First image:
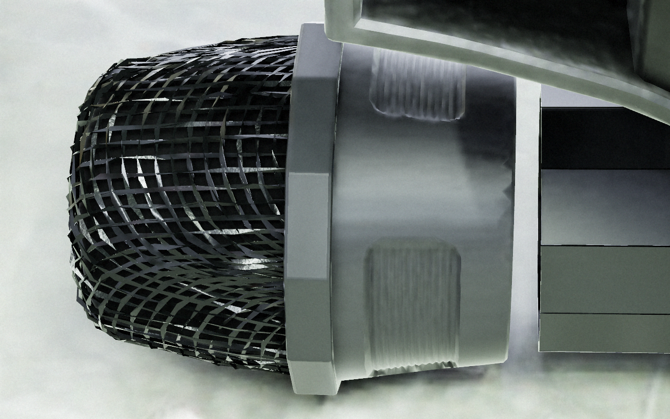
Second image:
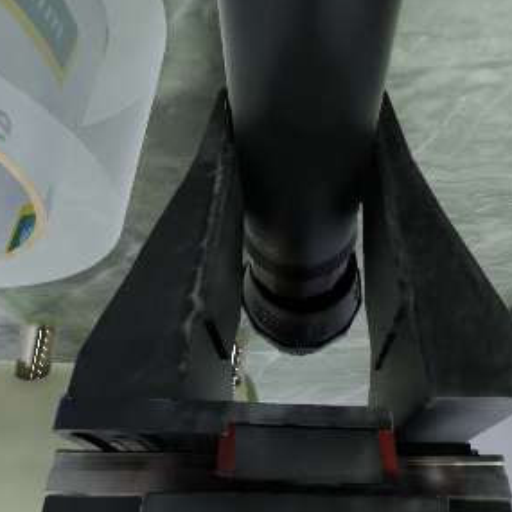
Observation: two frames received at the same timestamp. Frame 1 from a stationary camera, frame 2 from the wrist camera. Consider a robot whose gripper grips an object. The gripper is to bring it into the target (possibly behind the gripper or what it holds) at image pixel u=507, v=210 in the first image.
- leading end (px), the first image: (537, 217)
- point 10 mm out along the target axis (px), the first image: (581, 212)
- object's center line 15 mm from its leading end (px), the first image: (647, 216)
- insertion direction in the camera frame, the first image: [-1.00, -0.03, 0.07]
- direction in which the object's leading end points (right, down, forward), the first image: [-1.00, 0.01, 0.08]
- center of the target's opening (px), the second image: (303, 260)
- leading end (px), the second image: (298, 249)
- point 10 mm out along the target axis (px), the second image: (304, 248)
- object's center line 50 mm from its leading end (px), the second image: (301, 177)
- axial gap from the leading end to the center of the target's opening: 4.2 mm
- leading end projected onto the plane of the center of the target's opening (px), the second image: (297, 254)
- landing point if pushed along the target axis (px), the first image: (506, 216)
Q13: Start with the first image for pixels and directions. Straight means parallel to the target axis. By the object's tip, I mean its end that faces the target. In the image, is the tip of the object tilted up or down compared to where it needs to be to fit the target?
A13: down
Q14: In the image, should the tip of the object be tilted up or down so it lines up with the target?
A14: up
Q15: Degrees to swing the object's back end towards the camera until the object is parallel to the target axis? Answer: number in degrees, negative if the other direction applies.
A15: -1
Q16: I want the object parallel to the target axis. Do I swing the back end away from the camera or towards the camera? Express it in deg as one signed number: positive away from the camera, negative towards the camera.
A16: 1
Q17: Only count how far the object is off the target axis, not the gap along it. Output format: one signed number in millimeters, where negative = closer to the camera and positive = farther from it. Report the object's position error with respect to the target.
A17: 3.1
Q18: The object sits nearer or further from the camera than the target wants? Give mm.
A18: Further, 3.1 mm.
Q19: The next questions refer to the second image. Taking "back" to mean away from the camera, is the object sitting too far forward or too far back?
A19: too far back
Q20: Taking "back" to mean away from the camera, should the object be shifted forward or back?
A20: forward
